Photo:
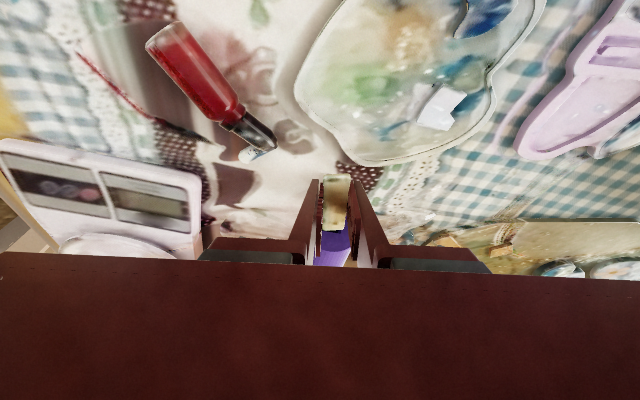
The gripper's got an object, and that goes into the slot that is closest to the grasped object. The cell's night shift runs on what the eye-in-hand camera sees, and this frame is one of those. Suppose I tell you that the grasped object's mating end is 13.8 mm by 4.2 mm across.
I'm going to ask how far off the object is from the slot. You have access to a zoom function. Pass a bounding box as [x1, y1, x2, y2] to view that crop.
[280, 150, 410, 280]
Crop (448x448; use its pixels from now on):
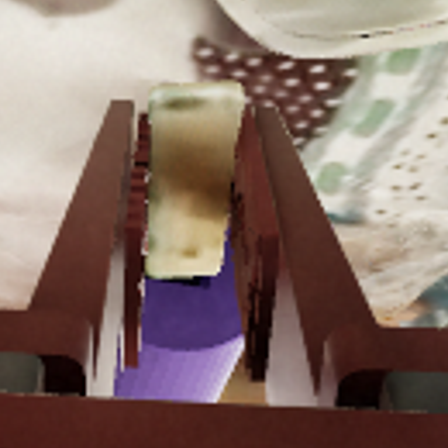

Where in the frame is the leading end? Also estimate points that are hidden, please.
(181, 272)

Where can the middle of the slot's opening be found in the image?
(170, 269)

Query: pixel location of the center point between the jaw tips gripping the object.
(189, 167)

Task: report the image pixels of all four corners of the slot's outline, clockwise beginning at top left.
(130, 250), (210, 264), (210, 289), (129, 275)

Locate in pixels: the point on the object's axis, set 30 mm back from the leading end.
(190, 128)

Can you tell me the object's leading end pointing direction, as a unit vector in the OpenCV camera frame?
[-0.02, 0.82, 0.57]

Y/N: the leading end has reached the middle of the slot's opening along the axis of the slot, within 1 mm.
No

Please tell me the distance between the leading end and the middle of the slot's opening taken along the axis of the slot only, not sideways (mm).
9.9 mm

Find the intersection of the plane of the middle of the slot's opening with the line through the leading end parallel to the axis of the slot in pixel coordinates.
(169, 305)

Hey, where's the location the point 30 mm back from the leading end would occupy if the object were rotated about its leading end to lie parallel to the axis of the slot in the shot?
(226, 151)

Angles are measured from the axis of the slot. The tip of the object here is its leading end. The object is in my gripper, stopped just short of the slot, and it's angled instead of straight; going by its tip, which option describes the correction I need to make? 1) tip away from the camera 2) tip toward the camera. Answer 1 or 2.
1

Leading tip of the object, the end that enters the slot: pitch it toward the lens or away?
Away

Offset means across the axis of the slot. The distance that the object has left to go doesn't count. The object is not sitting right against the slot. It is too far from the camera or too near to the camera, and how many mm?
Too near to the camera, by 8.4 mm.

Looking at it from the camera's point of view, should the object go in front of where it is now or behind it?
behind

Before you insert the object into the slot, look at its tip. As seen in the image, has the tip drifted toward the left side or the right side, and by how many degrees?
The right side, 12.6 degrees

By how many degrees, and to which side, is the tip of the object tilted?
12.6° to the right

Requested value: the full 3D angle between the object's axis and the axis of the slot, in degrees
14.0 degrees
